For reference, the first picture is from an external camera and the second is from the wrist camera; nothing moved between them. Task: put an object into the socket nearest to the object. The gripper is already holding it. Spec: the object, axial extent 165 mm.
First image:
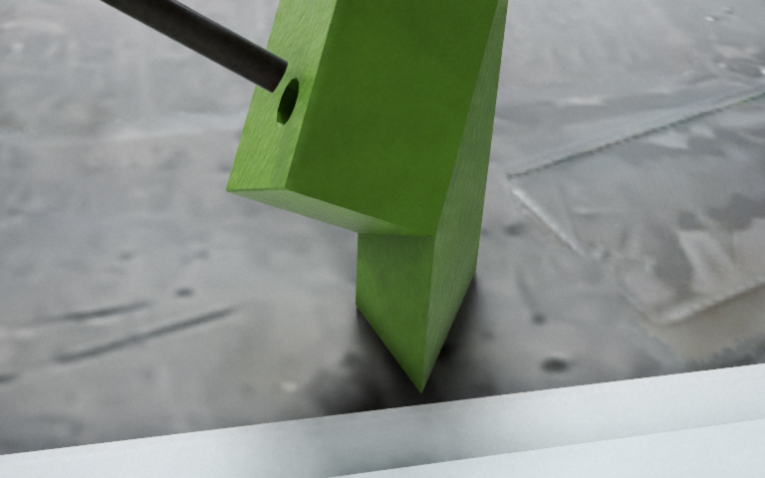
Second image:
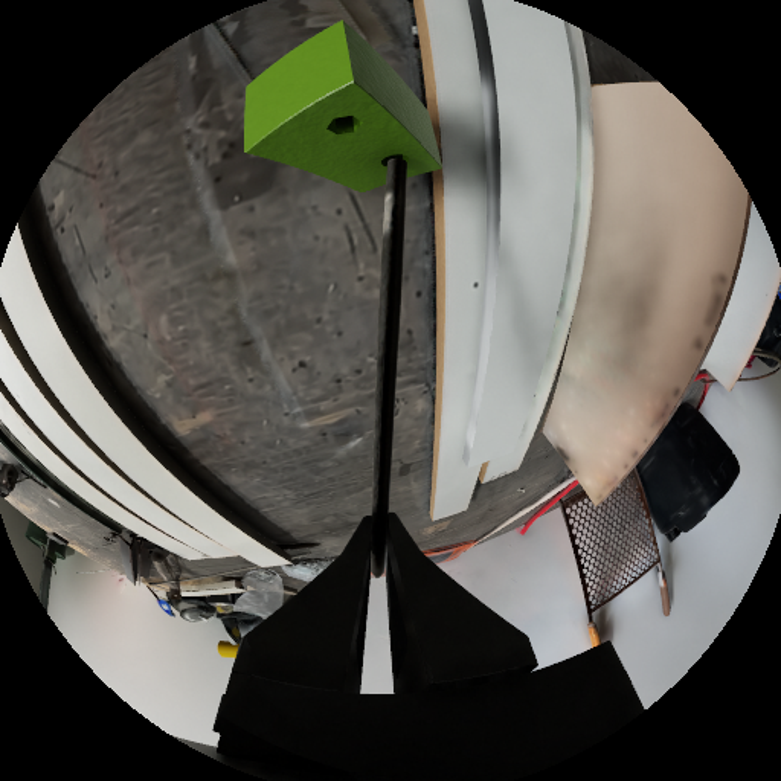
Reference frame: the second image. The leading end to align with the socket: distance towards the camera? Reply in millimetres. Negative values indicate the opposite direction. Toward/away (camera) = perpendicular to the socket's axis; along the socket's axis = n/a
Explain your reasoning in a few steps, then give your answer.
The second image: leading end at (397, 163), socket at (395, 161)
The first image: leading end at (279, 77), socket at (287, 102)
Let g be the gap along the axis, d the offset away from the second image's camera, and s the offset to the right in the second image
s ≈ 0.5 mm
In the second image it looks 1.0 mm out along the axis: 0.88 g + 0.48 d = 1.0
In the first image it looks -4.1 mm across the axis (down is positive): 0.98 d + 0.19 s = -4.1
Solving: g = 3.5 mm, d = -4.3 mm
Answer: -4.3
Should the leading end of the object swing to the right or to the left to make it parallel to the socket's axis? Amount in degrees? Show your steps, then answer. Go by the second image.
Leading end at (397, 163)
50 mm back along its center line: (390, 296)
If it were straight, that would be at (419, 297)
The difference has a component of 27.9 px to the left
At about 3.1 px/mm, that's 27.9 / 3.1 = 9.0 mm
Its tail end leans asin(9.0 / 50) = 10° that way, so its leading end points to the right
Answer: 10° left
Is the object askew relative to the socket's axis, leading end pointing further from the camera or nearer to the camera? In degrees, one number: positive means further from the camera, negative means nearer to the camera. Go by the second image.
7
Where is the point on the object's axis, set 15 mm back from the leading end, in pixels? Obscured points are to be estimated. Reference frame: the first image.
(210, 39)
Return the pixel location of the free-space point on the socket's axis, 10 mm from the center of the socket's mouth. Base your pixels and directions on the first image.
(240, 85)
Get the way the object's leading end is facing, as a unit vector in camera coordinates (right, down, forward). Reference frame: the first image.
[0.86, 0.44, 0.26]
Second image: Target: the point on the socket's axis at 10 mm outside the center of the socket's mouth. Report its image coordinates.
(399, 183)
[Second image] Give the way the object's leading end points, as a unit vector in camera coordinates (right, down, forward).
[0.05, -0.98, -0.19]
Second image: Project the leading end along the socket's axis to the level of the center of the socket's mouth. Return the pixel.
(395, 155)
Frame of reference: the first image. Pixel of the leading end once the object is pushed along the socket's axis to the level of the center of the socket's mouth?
(296, 83)
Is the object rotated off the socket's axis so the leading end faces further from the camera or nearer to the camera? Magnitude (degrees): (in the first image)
9° nearer
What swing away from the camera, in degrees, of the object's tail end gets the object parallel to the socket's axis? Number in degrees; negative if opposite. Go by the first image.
-9
